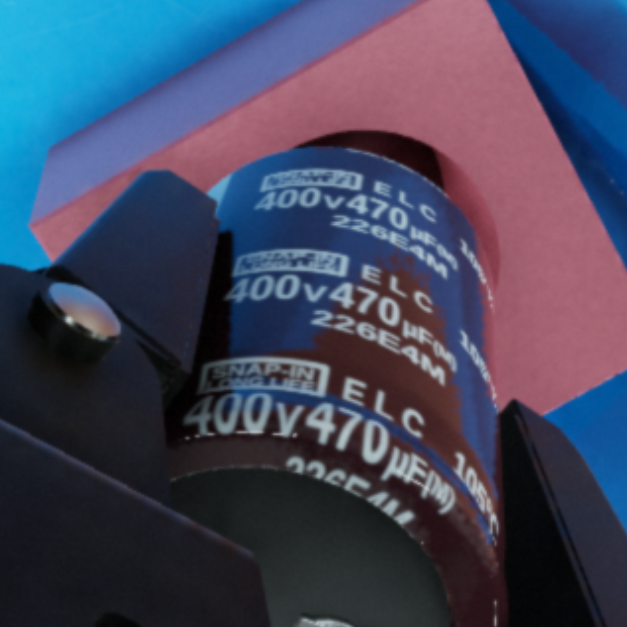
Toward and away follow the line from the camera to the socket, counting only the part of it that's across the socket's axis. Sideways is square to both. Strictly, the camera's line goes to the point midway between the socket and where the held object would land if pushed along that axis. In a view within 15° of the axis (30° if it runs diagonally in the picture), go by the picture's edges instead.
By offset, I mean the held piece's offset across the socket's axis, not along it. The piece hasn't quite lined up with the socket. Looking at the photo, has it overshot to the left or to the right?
It has overshot to the left.
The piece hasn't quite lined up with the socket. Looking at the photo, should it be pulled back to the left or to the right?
It should be pulled back to the right.
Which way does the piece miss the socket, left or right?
left
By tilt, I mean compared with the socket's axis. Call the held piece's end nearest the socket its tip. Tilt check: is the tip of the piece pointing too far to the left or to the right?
right
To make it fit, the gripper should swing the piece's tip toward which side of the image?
Left
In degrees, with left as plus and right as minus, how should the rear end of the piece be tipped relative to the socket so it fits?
-16°
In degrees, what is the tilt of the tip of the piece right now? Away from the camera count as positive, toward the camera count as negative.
-3°
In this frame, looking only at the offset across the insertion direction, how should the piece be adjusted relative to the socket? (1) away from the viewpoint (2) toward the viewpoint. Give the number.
1
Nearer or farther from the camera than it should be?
nearer
